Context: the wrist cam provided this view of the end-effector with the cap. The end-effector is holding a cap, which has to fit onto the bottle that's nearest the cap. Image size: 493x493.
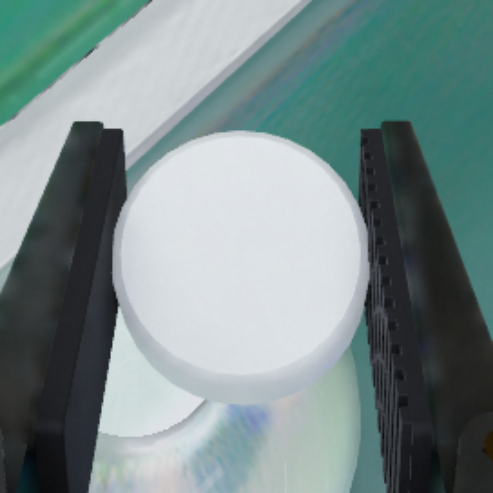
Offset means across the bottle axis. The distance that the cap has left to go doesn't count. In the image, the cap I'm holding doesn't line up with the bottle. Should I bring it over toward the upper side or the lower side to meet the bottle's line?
lower
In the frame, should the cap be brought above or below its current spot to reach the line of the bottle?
Below
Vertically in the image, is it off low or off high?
High
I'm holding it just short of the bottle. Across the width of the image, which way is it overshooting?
To the right.
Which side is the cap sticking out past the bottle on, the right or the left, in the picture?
right
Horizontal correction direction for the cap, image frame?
left
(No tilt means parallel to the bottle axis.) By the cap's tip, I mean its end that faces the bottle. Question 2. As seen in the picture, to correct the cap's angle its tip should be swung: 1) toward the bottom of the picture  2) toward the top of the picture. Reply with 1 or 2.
1
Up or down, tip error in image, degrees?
Up 3°
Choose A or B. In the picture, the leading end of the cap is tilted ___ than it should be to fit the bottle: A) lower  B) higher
B
